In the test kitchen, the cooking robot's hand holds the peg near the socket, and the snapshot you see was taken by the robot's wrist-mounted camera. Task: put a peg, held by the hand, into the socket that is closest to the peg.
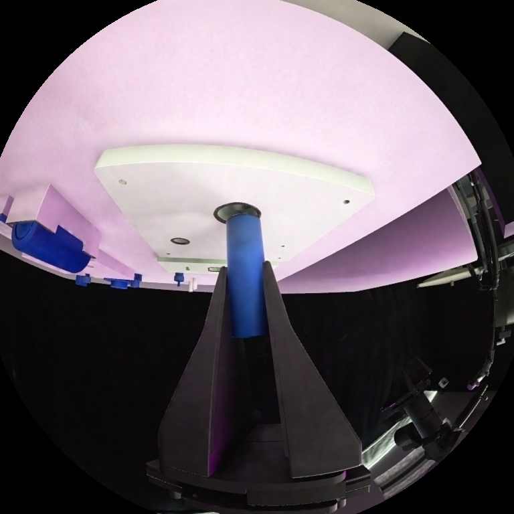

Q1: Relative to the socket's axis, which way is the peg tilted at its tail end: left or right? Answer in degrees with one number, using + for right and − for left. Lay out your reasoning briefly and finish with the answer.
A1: Leading end at (243, 221)
30 mm back along its center line: (247, 286)
If it were straight, that would be at (243, 287)
The difference has a component of 4.1 px right
At about 2.44 px/mm, that's 4.1 / 2.44 = 1.7 mm
Its tail end leans asin(1.7 / 30) = 3° that way, so its leading end points left
Final answer: 3
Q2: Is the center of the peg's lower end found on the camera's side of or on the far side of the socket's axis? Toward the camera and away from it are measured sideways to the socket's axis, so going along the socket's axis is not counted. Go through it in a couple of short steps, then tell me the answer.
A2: Leading end at (243, 221), socket at (237, 215)
Gap along the axis ≈ 2.7 mm
Pushed straight in, it lands at (243, 216)
Its miss has a component of 1.7 px away from the camera
Scale that way ≈ 1.03 px/mm
Offset = 1.7 / 1.03 = 1.7 mm
Final answer: far side
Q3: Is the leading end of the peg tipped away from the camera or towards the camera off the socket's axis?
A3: away
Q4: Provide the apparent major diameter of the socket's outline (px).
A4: 39 px
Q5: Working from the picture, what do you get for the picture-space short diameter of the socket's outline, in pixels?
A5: 19 px
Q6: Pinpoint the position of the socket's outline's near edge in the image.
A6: (237, 204)
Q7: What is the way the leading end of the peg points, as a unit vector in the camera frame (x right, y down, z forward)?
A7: [-0.09, -0.94, 0.34]
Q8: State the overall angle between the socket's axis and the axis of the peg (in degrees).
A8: 5°
